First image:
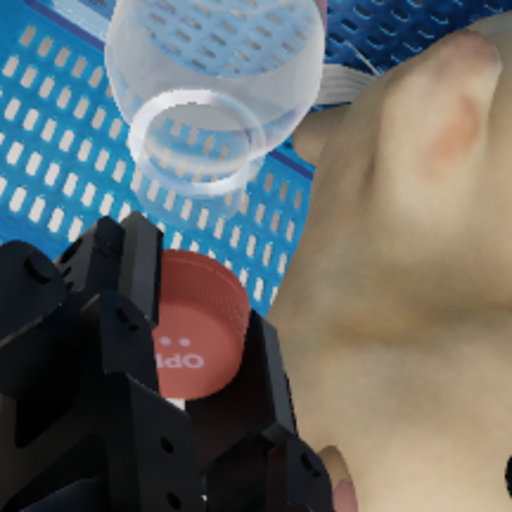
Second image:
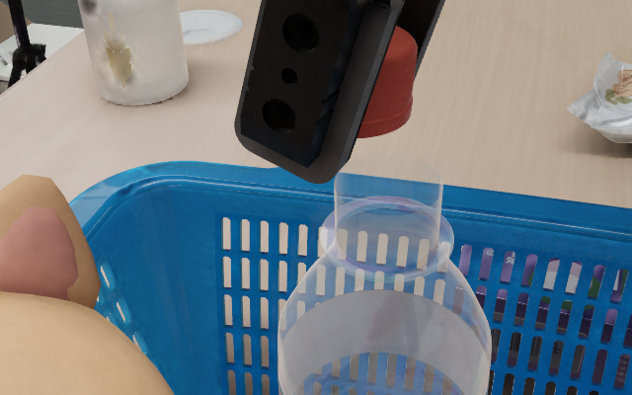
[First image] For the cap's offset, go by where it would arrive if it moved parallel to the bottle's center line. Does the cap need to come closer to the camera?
Yes.
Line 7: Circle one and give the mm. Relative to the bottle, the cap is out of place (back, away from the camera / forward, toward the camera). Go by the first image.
Back, away from the camera, 12 mm
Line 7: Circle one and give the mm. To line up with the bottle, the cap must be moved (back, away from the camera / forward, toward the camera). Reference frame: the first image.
Forward, toward the camera, 12 mm
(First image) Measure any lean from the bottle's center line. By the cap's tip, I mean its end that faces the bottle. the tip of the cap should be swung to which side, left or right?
left
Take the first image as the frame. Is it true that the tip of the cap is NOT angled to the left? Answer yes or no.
yes
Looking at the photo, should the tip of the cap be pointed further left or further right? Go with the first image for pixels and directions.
It should be pointed further left.
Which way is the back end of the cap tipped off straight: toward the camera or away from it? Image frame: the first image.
The back end is tipped toward the camera.
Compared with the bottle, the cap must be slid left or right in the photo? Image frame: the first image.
Left
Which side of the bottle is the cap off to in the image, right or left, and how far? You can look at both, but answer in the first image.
Right, 3 mm
